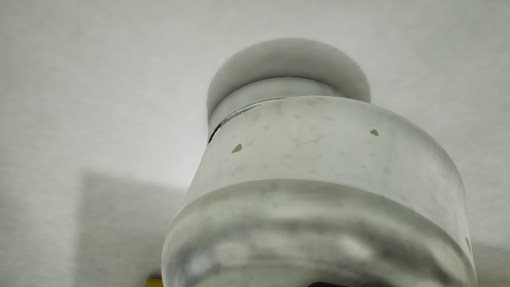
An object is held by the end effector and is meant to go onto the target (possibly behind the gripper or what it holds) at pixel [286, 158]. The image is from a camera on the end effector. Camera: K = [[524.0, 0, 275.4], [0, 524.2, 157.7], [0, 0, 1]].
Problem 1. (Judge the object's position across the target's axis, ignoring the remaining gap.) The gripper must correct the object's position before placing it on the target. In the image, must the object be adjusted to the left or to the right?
To the left
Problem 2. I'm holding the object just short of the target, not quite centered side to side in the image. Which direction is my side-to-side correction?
Leftward.
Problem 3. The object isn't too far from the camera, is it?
No, it isn't.
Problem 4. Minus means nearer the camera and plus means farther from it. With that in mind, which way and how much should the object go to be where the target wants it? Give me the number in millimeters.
+31.1 mm
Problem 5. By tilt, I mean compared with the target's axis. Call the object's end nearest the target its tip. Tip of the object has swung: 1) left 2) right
2
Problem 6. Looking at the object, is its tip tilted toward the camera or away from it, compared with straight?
away
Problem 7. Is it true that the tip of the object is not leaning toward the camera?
Yes
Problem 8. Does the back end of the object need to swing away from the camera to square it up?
Yes
